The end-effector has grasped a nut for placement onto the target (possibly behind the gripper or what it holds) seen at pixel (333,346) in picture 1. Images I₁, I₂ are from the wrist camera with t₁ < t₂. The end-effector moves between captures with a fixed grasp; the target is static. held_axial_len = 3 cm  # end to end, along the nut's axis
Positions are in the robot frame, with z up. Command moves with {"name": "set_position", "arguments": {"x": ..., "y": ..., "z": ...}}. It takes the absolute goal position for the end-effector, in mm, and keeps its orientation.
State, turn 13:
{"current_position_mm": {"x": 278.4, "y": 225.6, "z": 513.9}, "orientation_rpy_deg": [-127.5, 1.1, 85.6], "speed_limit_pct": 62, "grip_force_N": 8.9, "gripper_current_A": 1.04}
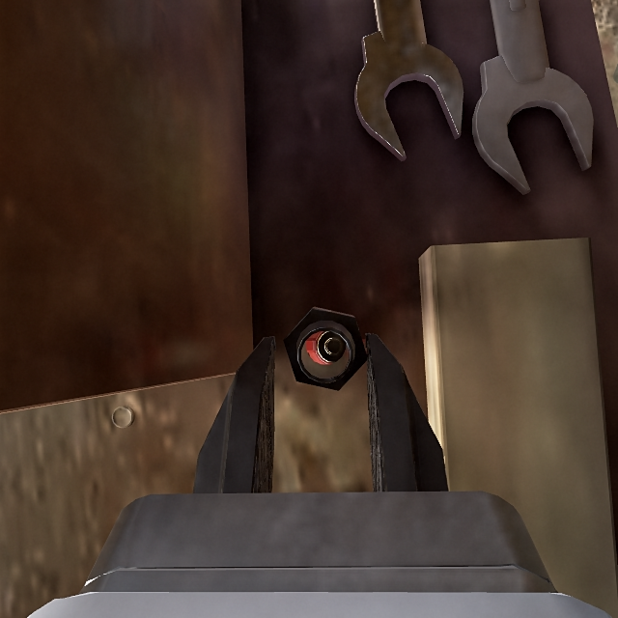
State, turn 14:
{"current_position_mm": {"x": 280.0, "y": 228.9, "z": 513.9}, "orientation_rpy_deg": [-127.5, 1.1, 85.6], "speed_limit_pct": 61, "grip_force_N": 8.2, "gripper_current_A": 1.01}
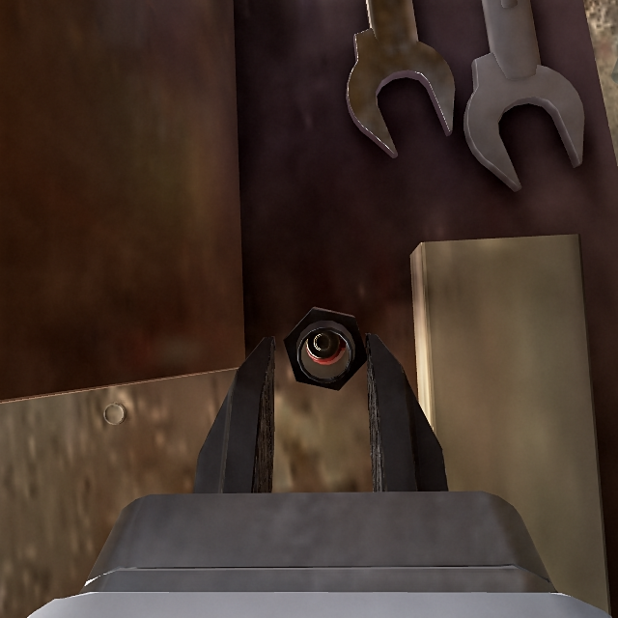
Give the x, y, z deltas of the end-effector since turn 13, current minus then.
{"x": 1.6, "y": 3.3, "z": 0.0}
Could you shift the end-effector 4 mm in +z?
{"name": "set_position", "arguments": {"x": 280.0, "y": 228.9, "z": 517.9}}
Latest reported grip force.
8.2 N
